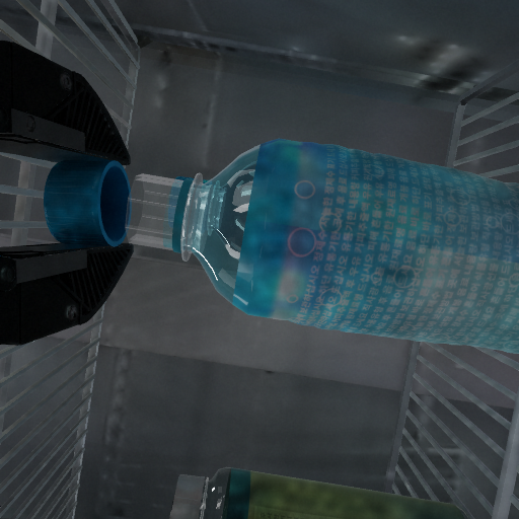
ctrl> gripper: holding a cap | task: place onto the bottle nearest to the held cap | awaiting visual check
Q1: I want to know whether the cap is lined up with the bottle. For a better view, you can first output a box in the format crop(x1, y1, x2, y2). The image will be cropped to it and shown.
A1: crop(40, 130, 200, 290)
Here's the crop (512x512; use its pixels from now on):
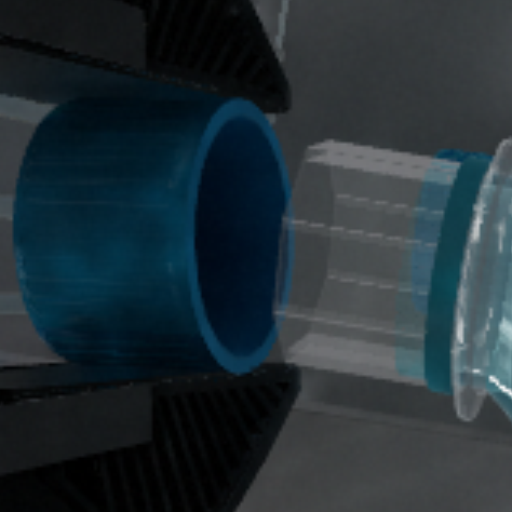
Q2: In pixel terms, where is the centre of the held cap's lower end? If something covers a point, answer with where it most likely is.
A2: (246, 238)
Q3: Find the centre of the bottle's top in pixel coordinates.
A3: (307, 250)
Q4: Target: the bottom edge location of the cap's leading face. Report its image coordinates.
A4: (244, 376)
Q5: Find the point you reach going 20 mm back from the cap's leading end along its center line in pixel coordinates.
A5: (79, 233)
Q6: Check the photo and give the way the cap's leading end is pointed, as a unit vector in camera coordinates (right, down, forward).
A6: [1.00, 0.03, -0.08]
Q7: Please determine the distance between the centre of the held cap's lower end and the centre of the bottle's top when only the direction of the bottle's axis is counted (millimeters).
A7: 7.9 mm
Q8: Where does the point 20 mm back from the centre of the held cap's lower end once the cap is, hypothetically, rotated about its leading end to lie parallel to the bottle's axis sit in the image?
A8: (72, 209)
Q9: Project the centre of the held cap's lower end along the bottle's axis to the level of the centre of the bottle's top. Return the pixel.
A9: (313, 249)
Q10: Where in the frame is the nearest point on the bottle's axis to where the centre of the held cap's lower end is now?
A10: (238, 239)
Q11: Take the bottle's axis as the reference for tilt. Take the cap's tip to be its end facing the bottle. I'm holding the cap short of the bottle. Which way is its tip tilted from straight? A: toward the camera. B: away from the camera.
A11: A
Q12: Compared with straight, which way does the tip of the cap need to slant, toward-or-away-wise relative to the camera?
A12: Away from the camera
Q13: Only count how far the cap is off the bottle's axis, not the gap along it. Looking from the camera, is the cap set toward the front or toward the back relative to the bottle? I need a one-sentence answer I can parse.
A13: It is set toward the back.
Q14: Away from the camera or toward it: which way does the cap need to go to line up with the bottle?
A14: toward
